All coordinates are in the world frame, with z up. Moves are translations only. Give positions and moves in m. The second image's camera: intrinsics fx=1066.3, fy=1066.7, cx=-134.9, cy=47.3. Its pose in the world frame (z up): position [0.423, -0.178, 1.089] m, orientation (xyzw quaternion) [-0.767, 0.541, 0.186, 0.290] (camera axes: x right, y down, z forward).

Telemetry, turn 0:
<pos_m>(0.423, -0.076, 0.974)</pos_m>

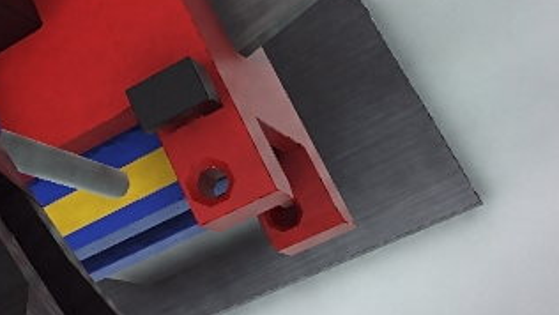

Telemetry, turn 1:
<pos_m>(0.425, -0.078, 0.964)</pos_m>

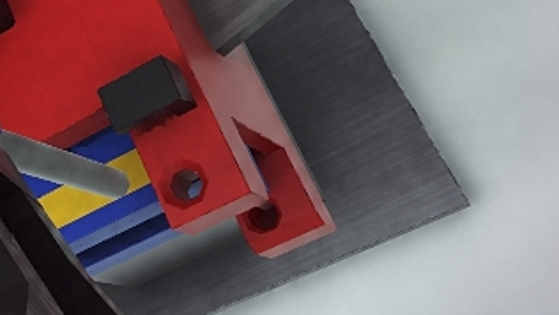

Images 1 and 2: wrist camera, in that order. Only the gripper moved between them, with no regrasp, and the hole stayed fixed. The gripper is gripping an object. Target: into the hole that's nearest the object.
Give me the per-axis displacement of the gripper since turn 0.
(0.002, -0.002, -0.010)
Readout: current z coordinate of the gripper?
0.964
